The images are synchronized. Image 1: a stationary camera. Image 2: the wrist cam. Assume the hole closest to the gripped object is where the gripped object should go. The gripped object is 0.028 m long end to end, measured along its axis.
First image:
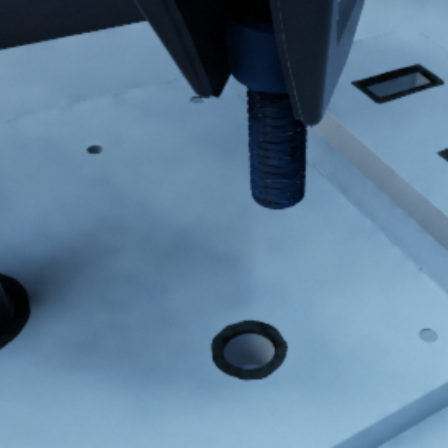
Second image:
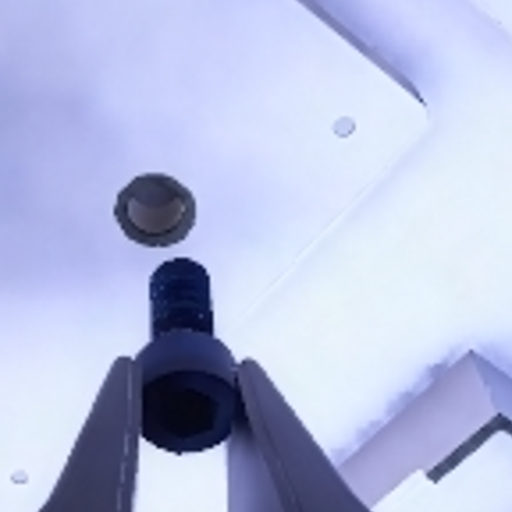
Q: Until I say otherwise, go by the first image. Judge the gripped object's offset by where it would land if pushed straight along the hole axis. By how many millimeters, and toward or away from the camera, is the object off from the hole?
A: 4 mm away from the camera.

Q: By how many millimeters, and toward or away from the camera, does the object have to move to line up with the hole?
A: 4 mm toward the camera.

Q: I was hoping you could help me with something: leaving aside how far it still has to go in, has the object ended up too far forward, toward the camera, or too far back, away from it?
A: back

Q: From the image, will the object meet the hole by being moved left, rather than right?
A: Yes

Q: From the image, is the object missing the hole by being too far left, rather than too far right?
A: No

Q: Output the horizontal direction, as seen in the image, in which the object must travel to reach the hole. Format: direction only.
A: left
